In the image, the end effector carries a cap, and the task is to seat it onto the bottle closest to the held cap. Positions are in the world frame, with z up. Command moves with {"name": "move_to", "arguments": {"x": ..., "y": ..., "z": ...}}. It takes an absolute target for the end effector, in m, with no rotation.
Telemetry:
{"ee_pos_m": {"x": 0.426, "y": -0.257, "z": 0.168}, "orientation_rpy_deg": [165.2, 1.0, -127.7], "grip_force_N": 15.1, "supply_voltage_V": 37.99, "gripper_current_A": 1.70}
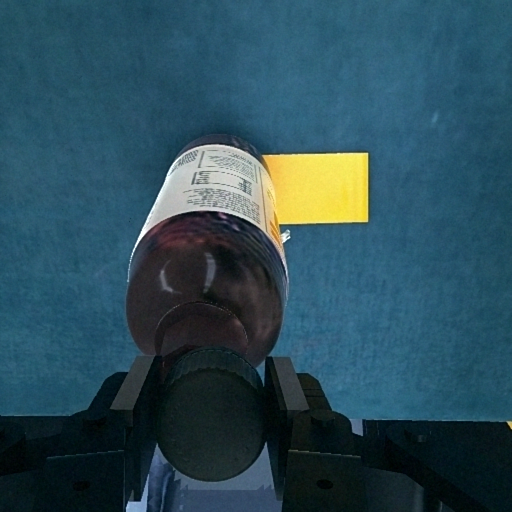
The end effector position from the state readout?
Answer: {"x": 0.426, "y": -0.257, "z": 0.168}
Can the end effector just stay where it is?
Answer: {"name": "move_to", "arguments": {"x": 0.426, "y": -0.257, "z": 0.168}}
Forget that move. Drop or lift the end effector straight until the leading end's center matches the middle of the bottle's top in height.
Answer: {"name": "move_to", "arguments": {"x": 0.426, "y": -0.257, "z": 0.163}}
